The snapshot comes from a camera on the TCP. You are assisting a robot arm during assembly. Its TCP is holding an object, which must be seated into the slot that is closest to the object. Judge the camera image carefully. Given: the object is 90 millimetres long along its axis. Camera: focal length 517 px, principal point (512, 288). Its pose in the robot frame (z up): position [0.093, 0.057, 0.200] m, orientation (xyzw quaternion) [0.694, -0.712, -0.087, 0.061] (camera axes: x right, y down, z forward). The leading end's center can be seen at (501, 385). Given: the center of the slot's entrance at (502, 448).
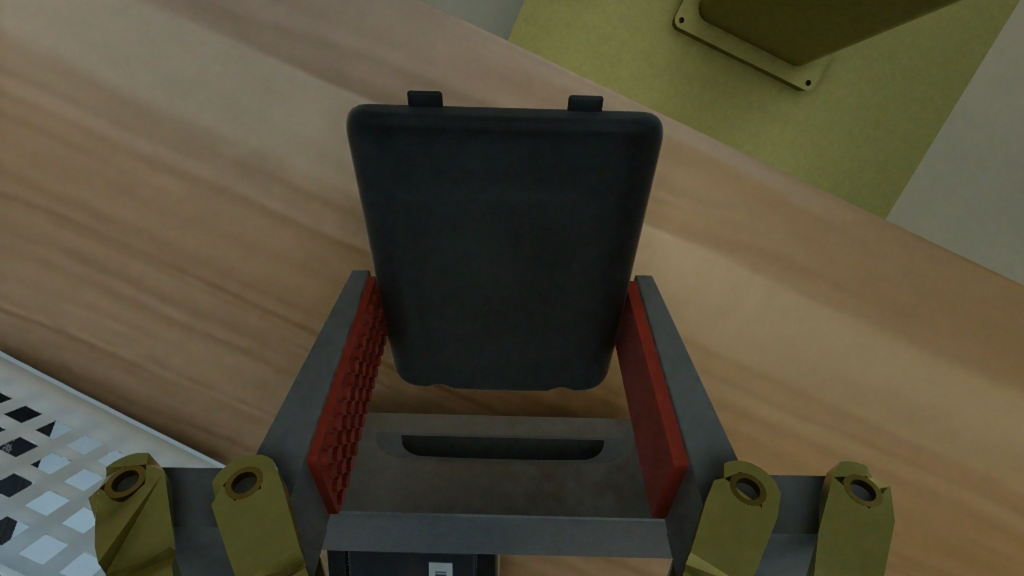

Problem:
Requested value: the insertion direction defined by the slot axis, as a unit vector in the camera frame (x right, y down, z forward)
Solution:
[-0.02, 0.78, 0.63]
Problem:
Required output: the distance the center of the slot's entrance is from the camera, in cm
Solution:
17.6 cm
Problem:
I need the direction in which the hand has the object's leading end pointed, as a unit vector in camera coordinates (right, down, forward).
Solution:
[-0.02, 0.74, 0.67]
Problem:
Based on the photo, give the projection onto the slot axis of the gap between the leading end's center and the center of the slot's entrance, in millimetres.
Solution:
21.7
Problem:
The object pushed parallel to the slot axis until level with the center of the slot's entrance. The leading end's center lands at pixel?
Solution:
(500, 427)
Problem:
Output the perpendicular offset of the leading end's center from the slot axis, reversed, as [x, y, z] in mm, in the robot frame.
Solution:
[-3.6, -0.9, 7.0]
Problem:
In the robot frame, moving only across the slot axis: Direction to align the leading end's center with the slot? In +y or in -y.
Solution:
-y
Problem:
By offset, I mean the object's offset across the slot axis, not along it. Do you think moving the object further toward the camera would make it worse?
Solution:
No
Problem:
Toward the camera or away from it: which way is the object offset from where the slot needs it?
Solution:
Away
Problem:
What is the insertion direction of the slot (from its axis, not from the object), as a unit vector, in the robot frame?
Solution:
[-0.89, 0.06, -0.45]
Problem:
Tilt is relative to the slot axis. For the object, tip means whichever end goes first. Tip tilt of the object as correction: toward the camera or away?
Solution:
As correction, the tip should be tilted 3° toward the camera.
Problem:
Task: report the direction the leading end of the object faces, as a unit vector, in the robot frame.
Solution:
[-0.86, 0.06, -0.50]
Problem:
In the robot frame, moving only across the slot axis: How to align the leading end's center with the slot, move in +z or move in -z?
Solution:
+z
